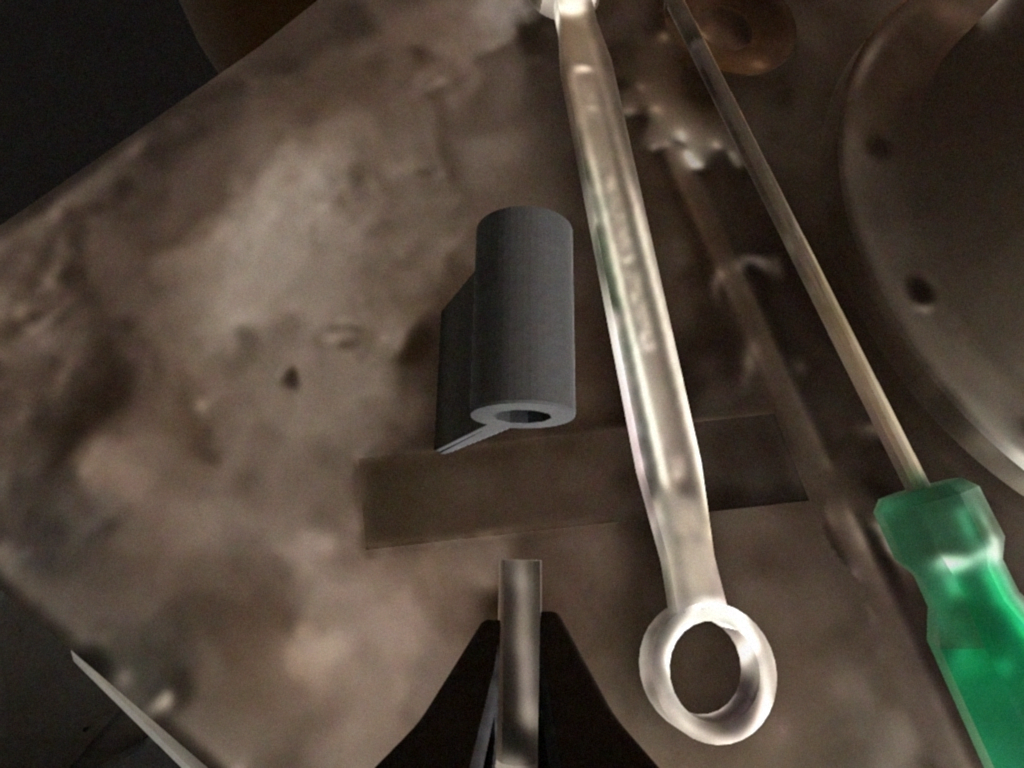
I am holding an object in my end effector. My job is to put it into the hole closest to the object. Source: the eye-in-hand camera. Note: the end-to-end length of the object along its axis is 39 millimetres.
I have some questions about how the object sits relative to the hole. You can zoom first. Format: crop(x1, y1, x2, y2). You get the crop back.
crop(300, 278, 790, 768)
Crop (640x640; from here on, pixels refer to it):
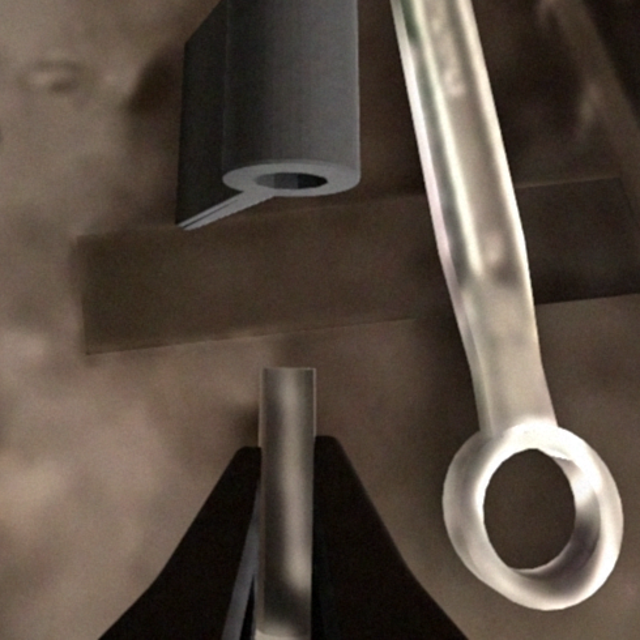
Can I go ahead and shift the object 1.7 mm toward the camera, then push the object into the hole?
Yes. It's already straight, so go ahead.
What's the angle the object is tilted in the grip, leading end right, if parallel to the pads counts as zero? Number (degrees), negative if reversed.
-1
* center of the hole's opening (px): x=290, y=181
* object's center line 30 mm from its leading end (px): x=286, y=602
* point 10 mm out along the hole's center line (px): x=289, y=246
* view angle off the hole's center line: 76°
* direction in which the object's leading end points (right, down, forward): [0.01, -0.96, 0.26]
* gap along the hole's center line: 27.2 mm
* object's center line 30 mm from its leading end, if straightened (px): x=285, y=604
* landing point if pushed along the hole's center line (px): x=289, y=183
